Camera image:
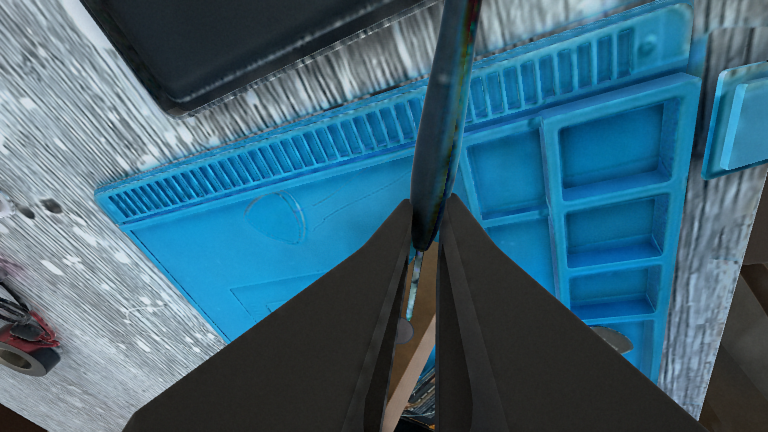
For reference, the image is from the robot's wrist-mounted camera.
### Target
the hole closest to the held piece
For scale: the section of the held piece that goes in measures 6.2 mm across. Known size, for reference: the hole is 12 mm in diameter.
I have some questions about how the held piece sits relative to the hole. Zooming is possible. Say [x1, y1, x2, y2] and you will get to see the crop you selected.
[320, 230, 480, 390]
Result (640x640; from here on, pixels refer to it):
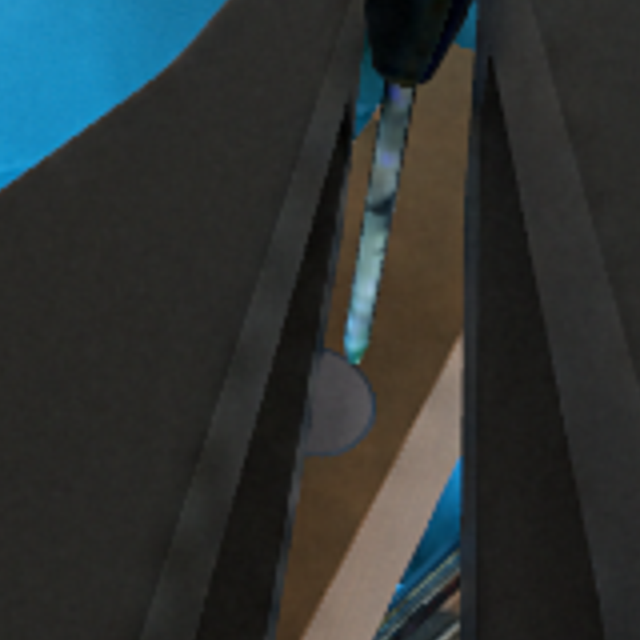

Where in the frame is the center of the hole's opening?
x=311, y=399

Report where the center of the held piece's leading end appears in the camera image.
x=352, y=361

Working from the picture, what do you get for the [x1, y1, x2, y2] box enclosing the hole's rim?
[251, 349, 371, 452]

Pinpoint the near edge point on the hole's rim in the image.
x=300, y=451

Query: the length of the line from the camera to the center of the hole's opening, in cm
13.8 cm

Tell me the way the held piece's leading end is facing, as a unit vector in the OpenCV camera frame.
[-0.07, 0.83, 0.55]

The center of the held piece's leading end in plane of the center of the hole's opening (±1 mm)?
no

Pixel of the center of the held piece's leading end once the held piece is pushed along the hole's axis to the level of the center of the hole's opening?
x=332, y=464

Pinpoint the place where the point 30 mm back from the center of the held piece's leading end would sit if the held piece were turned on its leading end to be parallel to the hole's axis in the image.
x=402, y=110

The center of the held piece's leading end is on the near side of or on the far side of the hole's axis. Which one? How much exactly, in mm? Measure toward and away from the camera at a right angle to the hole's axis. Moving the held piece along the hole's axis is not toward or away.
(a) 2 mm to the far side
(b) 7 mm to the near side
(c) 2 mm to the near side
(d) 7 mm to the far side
b

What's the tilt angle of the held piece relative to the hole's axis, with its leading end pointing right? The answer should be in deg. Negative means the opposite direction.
1

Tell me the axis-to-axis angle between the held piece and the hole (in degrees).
1°
